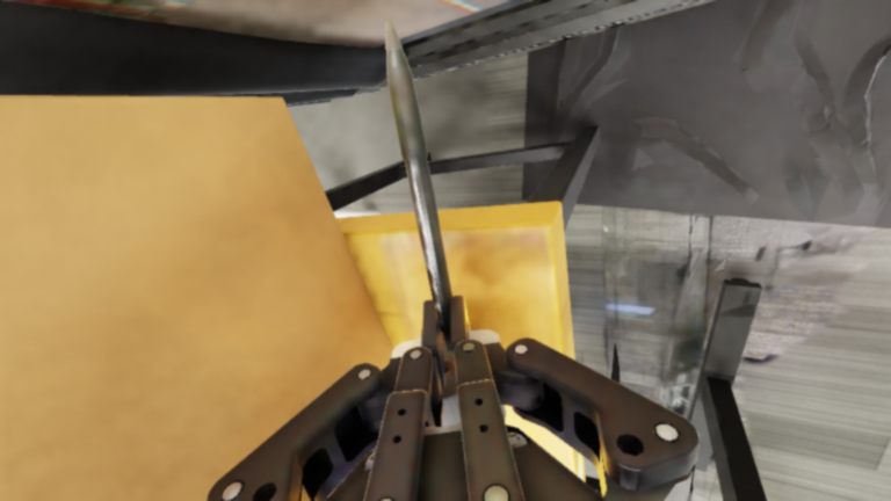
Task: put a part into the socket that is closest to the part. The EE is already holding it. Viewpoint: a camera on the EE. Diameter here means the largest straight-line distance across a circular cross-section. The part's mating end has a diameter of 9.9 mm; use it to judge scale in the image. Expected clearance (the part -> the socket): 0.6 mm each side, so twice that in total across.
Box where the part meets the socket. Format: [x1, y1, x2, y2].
[410, 260, 540, 390]
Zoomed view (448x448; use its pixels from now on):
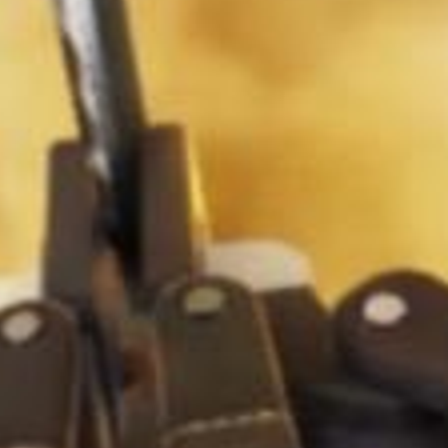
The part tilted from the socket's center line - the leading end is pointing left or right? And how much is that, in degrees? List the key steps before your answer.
Leading end at x=148, y=303
30 mm back along its center line: x=112, y=119
If it were straight, that would be at x=79, y=123
The difference has a component of 31.5 px right
At about 7.26 px/mm, that's 31.5 / 7.26 = 4.3 mm
Its back end leans asin(4.3 / 30) = 8° that way, so its leading end points left
Final answer: left, 8 deg
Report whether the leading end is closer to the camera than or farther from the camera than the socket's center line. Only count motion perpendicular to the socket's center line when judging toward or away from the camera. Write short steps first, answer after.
Leading end at x=148, y=303, socket at x=113, y=372
Gap along the axis ≈ 11.3 mm
Pushed straight in, it lands at x=172, y=367
Its miss has a component of 18.1 px closer to the camera
Scale that way ≈ 3.83 px/mm
Offset = 18.1 / 3.83 = 4.7 mm
Final answer: closer
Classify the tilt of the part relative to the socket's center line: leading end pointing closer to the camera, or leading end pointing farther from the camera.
farther
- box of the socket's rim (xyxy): [78, 348, 149, 397]
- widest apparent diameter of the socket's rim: 75 px
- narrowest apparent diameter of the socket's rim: 42 px
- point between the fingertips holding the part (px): x=130, y=190
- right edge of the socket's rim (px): x=148, y=357
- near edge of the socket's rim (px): x=120, y=392
